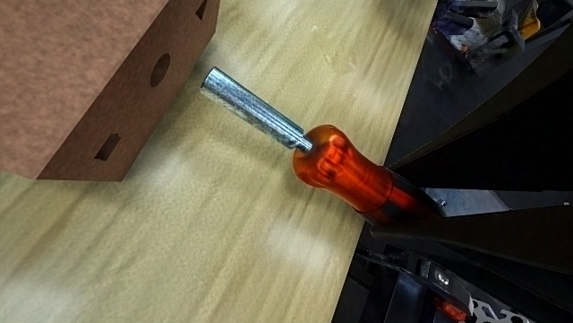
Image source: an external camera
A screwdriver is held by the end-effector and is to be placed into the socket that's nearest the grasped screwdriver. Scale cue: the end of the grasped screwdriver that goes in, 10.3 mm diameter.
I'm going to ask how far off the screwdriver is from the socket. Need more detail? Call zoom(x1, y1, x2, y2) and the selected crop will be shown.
zoom(130, 0, 320, 190)
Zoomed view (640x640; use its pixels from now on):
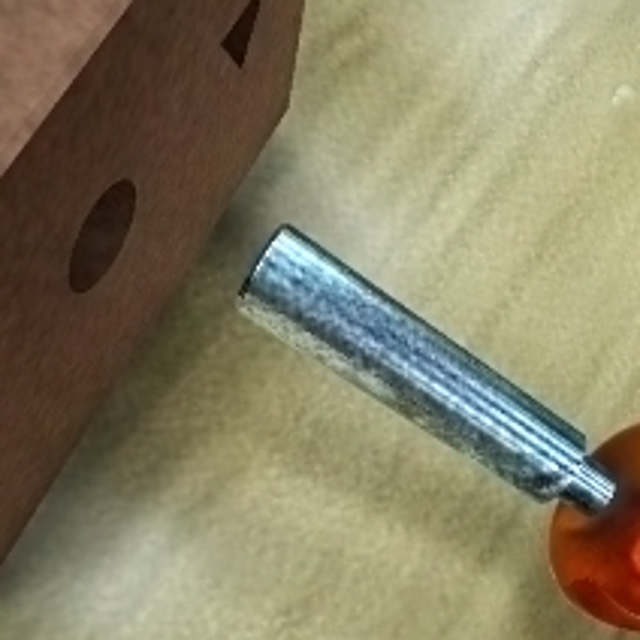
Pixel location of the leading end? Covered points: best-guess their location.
(257, 264)
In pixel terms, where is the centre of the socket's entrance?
(103, 237)
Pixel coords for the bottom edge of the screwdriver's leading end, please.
(231, 308)
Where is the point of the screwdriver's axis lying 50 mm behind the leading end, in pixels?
(617, 507)
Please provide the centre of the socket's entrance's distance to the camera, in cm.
8.1 cm
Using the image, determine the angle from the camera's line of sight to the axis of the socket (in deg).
73°
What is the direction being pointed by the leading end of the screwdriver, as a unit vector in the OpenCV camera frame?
[-0.78, -0.47, -0.41]
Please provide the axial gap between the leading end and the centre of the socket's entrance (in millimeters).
12 mm
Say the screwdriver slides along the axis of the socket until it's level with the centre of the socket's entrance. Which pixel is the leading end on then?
(139, 193)
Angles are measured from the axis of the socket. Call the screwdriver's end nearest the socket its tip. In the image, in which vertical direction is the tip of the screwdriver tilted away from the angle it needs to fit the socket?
Up
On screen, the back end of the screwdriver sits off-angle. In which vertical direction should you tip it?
Up
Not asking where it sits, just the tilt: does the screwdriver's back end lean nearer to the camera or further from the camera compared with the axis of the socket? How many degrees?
further, 5°
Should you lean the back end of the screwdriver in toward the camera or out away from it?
toward
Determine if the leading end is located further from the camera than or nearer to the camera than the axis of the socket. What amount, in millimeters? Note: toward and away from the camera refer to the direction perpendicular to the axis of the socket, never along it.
further, 4 mm
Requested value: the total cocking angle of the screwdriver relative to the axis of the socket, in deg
6°
